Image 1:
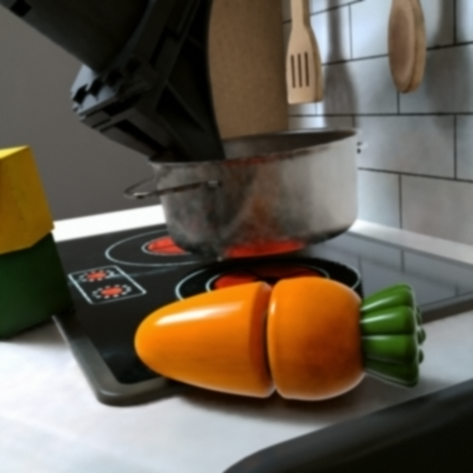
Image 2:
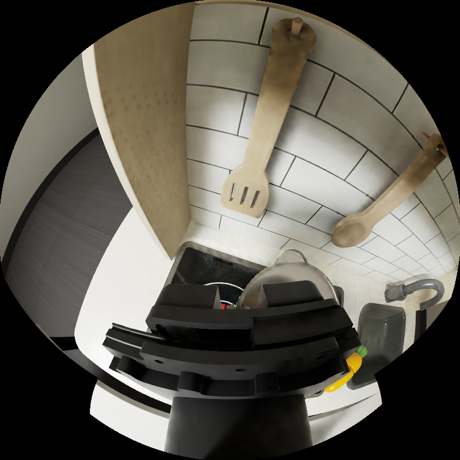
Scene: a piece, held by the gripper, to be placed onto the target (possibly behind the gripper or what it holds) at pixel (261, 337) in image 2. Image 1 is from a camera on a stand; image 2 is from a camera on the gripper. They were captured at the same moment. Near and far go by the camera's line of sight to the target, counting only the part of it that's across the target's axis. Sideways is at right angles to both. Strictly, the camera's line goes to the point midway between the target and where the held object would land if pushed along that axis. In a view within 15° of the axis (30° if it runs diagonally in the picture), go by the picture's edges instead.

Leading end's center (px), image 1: x=264, y=232
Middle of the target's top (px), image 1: x=215, y=260
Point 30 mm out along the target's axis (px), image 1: x=210, y=209
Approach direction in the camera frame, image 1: [0.09, 0.97, 0.22]
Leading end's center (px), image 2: x=275, y=317
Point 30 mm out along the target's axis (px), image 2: x=270, y=341
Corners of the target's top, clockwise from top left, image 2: x=186, y=245, x=342, y=292, x=320, y=393, x=141, y=364
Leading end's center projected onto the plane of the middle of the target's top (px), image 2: x=271, y=317
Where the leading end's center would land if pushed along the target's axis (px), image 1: x=266, y=253
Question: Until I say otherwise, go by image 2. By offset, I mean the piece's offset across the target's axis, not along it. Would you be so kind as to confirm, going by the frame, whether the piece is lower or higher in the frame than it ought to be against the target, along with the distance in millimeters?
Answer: Higher, 29.8 mm
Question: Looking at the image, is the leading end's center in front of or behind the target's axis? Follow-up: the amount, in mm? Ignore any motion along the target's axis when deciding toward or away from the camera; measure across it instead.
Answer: 6.0 mm behind
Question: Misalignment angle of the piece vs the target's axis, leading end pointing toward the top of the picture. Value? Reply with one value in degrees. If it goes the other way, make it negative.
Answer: 3
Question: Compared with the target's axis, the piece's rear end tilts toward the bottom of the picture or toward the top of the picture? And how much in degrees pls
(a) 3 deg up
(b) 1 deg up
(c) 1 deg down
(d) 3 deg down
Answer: d
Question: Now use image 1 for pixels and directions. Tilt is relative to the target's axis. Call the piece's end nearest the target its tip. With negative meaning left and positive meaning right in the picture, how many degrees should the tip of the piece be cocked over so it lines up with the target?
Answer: -2°
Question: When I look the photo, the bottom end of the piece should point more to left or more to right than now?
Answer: left
